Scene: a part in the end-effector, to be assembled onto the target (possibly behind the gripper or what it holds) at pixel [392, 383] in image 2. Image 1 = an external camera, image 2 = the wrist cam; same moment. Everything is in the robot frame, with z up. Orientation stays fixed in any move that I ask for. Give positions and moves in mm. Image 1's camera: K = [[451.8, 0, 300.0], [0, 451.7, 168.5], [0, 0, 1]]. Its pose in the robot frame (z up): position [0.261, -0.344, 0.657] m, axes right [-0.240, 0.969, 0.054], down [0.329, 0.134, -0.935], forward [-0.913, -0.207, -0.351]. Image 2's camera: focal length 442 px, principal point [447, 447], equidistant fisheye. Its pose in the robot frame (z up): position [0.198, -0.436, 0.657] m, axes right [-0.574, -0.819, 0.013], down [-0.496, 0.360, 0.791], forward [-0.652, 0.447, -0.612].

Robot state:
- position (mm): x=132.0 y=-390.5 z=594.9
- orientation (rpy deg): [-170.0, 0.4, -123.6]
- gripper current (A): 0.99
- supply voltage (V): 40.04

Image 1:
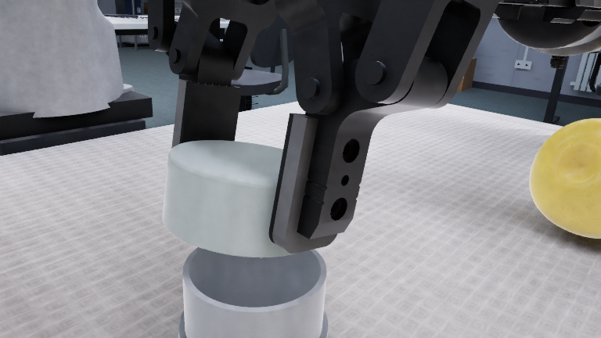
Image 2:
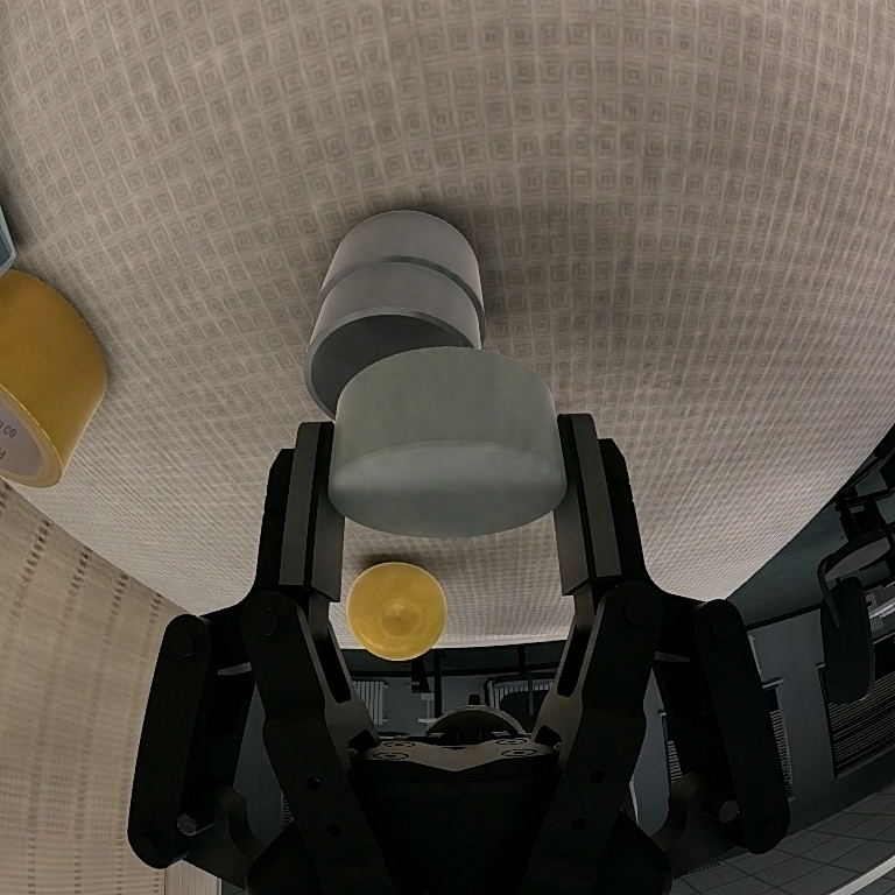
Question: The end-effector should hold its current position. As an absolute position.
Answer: x=132.0 y=-390.5 z=594.9
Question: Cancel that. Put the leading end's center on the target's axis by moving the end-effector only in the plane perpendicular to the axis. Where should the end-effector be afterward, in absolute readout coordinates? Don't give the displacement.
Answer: x=142.4 y=-382.0 z=594.9
